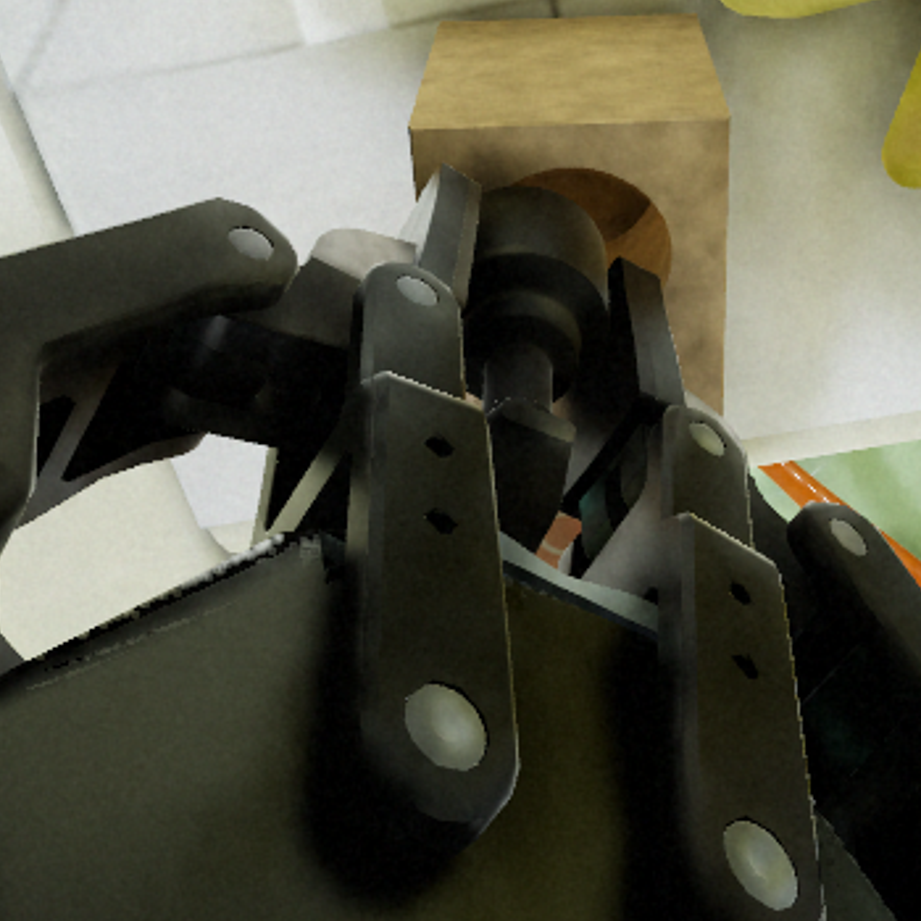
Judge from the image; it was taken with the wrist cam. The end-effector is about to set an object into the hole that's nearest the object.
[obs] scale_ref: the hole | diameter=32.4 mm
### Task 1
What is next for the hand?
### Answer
Tilt the object's tail end 3° to the far side, pivoting on its leading end. Move the object 8 mm right. Then push it straight in.
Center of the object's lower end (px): [521, 260]
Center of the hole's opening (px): [571, 256]
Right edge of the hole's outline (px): [672, 259]
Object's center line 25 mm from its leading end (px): [516, 346]
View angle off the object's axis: 28°
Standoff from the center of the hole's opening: 2 mm
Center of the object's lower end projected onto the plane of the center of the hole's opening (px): [522, 252]
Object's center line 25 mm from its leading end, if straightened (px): [515, 353]
